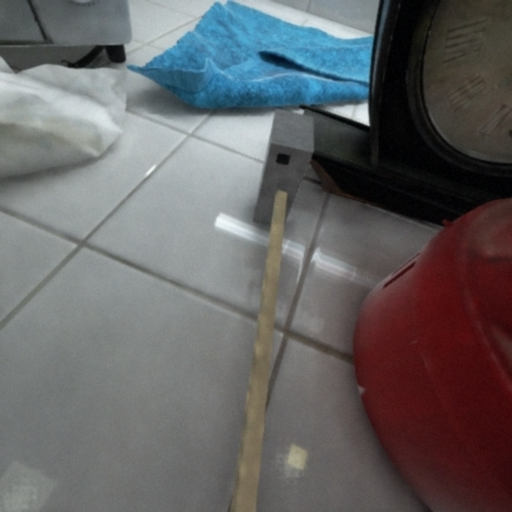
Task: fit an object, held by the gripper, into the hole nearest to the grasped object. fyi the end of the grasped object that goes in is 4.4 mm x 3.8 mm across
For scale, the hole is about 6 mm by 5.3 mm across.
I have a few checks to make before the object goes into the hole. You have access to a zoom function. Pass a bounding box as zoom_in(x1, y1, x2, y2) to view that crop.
zoom_in(190, 110, 340, 260)
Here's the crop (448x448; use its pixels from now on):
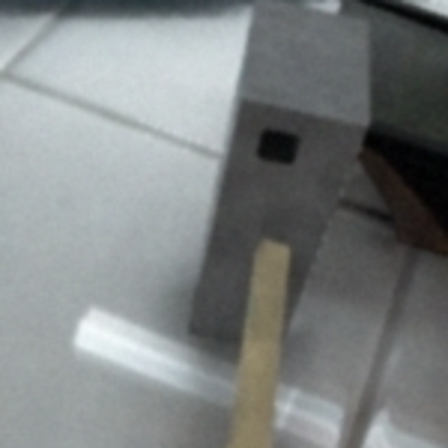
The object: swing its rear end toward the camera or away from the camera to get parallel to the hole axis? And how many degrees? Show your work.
If it were straight, the object would be seen about 42° from end-on
It's seen about 41° from end-on
Its rear end leans 42 - 41 = 1° toward the camera, so its leading end points away from the camera
So: away, 1 deg
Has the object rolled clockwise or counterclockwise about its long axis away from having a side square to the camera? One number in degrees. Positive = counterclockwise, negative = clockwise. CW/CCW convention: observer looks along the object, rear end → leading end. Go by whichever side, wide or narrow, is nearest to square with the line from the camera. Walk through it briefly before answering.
Across its leading end, its midline runs from (257, 248) to (287, 257)
Square to the camera, that would run from (257, 251) to (287, 254)
So it's rolled about 14° clockwise
So: -14
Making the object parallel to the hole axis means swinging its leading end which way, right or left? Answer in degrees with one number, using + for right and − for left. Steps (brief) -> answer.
Leading end at (272, 252)
20 mm back along its center line: (259, 357)
If it were straight, that would be at (262, 360)
The difference has a component of 3.0 px left
At about 7.83 px/mm, that's 3.0 / 7.83 = 0.4 mm
Its rear end leans asin(0.4 / 20) = 1° that way, so its leading end points right
So: -1
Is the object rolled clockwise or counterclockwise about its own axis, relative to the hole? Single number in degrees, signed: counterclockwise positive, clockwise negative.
-5
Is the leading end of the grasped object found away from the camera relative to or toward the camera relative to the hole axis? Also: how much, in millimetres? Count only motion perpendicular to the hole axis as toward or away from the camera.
away, 4.6 mm
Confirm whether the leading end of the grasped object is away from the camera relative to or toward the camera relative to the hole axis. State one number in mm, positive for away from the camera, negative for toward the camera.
4.6
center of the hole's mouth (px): (278, 147)
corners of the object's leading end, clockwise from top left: (262, 238), (291, 247), (282, 266), (253, 257)
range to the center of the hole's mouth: 12.2 cm
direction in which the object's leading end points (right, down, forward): [0.14, -0.81, 0.57]
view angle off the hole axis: 35 deg
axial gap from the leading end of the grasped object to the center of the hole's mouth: 17.9 mm
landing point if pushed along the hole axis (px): (279, 173)
